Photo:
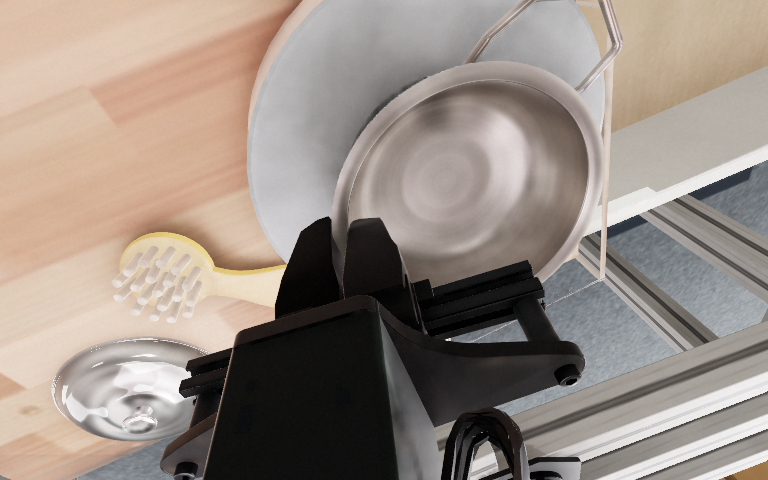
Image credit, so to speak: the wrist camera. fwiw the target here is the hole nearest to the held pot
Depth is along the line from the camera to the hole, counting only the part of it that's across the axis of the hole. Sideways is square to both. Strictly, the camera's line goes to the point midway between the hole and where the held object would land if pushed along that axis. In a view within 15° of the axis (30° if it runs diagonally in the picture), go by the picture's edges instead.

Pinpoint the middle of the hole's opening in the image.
(439, 173)
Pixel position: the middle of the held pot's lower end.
(444, 181)
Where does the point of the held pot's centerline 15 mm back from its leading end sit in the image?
(458, 196)
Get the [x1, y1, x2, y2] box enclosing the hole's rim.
[346, 72, 526, 250]
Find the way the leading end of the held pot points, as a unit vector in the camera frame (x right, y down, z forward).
[-0.21, -0.51, 0.84]
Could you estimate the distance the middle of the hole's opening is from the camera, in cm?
16.7 cm
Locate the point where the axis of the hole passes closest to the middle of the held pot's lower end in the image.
(445, 179)
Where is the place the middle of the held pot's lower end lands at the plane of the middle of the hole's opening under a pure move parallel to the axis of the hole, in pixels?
(439, 174)
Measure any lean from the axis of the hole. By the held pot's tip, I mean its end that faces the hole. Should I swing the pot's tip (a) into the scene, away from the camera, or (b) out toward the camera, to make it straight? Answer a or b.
b
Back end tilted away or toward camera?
toward
